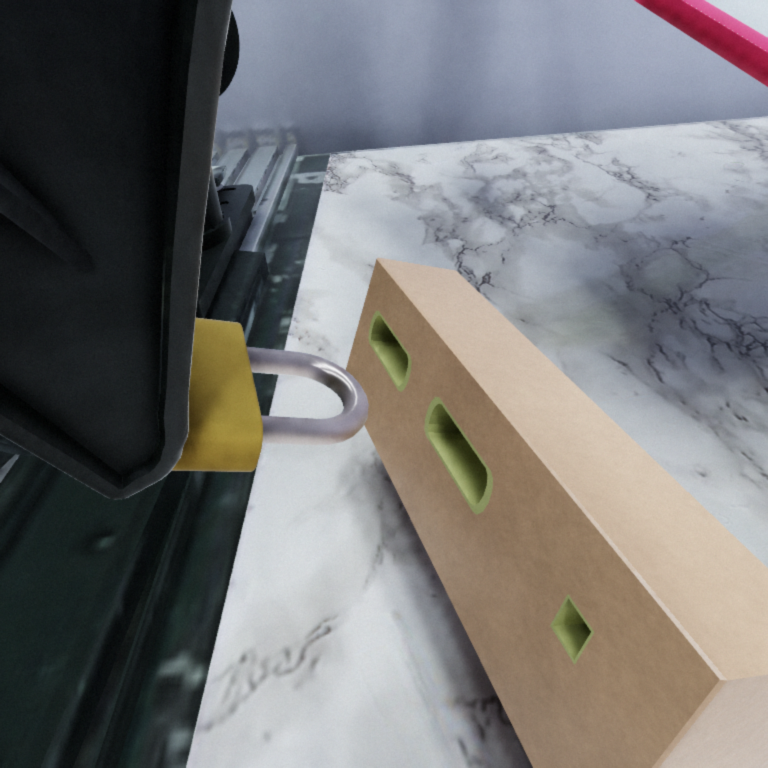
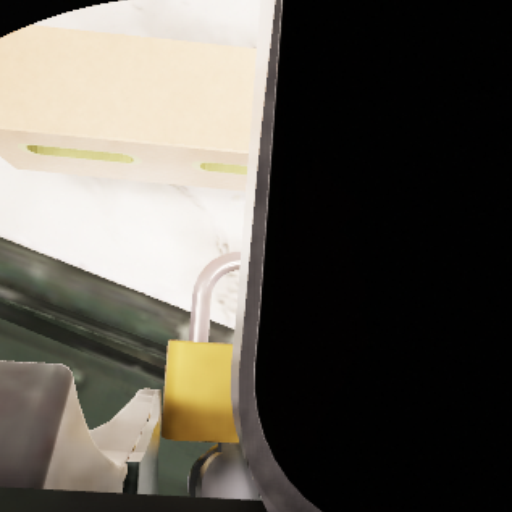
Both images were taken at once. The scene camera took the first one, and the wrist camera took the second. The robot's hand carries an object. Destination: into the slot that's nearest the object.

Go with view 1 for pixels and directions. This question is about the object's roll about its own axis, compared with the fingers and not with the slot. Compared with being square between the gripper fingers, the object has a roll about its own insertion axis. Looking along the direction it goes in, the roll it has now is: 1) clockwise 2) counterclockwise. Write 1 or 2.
1

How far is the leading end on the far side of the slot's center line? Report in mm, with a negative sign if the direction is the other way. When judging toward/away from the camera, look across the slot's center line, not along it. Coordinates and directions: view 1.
-5.9

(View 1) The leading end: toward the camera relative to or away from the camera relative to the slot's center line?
toward

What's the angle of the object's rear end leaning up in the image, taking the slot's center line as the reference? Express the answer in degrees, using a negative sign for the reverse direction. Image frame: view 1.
-0.1

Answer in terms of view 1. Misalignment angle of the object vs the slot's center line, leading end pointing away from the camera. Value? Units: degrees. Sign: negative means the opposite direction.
1.2

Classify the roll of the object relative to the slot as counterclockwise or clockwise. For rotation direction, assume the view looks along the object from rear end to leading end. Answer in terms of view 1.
clockwise

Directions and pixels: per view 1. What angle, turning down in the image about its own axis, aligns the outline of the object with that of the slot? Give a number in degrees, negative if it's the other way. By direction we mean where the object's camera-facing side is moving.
-8.0
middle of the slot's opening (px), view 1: (455, 451)
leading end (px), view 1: (366, 400)
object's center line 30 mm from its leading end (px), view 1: (215, 389)
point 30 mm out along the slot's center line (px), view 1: (328, 446)
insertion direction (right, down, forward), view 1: [0.91, 0.08, 0.40]
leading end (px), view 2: (244, 251)
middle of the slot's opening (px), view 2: (251, 171)
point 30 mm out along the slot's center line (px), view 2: (242, 275)
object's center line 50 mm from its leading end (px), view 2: (230, 445)
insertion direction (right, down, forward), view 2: [0.09, -0.99, 0.10]
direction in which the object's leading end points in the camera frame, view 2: [0.07, -0.99, 0.11]
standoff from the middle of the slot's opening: 24.6 mm
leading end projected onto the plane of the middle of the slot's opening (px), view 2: (252, 160)
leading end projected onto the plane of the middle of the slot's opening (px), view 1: (471, 407)

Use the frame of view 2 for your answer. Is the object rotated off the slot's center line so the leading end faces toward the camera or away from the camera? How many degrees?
away, 0.6 degrees

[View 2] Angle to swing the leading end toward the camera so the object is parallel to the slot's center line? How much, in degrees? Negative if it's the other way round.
0.6
